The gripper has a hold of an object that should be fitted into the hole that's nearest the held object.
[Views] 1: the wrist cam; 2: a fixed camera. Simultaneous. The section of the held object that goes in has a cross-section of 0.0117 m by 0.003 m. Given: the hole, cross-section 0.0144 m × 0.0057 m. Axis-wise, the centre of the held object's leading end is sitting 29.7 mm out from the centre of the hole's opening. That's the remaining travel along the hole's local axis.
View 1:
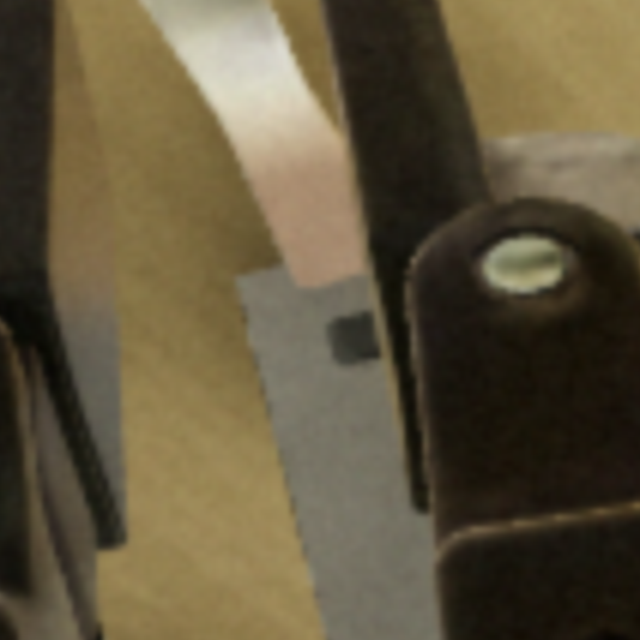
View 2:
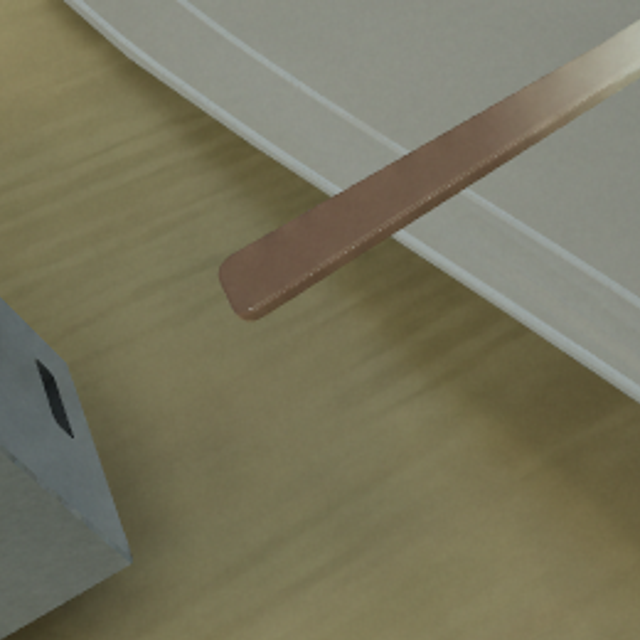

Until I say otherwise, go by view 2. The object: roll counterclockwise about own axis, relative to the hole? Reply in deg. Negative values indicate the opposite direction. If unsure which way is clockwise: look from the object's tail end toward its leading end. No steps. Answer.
4

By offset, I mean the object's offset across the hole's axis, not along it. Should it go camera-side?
Yes.

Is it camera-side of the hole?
No.

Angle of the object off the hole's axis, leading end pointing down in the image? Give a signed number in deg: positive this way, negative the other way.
-1

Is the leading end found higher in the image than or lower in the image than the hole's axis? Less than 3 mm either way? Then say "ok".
ok

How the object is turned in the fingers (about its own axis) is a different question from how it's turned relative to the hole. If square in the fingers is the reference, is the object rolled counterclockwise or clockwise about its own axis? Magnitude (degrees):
Counterclockwise, 8 deg
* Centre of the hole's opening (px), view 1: (391, 329)
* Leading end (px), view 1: (351, 263)
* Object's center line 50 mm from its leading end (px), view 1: (276, 129)
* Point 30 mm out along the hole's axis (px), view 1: (358, 280)
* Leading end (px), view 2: (227, 297)
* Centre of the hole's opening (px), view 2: (54, 398)
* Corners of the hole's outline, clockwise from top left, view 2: (33, 355), (53, 374), (75, 441), (55, 422)
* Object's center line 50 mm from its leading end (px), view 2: (549, 102)
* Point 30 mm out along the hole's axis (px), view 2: (223, 289)
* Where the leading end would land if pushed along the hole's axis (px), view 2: (60, 403)
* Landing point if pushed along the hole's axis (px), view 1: (384, 313)

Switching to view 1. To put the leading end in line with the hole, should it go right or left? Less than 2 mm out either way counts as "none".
none
